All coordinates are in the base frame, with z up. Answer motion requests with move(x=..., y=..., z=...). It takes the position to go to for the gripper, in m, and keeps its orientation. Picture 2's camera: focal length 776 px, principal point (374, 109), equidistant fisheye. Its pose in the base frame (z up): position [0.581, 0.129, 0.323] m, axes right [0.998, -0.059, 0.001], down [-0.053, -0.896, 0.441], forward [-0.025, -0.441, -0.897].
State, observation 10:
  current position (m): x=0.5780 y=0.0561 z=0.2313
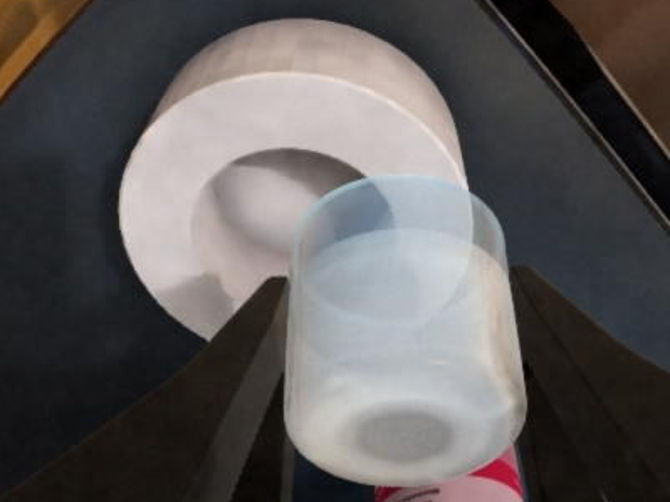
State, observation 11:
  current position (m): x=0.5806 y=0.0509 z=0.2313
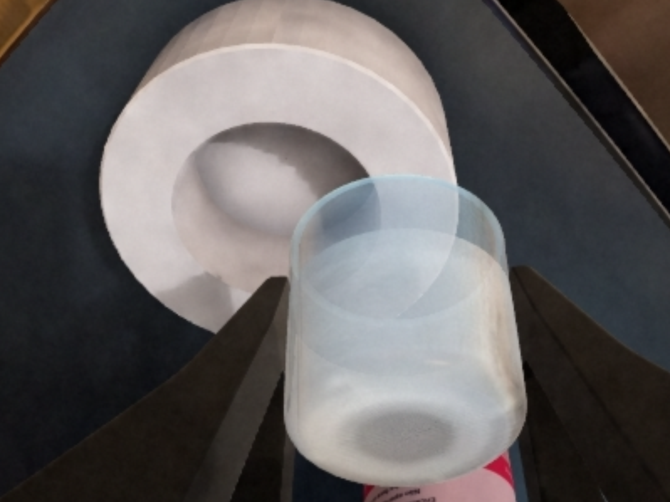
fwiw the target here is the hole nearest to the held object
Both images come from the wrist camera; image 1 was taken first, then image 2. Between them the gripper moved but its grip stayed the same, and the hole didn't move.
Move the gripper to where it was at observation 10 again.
move(x=0.5780, y=0.0561, z=0.2313)
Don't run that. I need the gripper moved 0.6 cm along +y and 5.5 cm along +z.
move(x=0.5806, y=0.0569, z=0.2863)
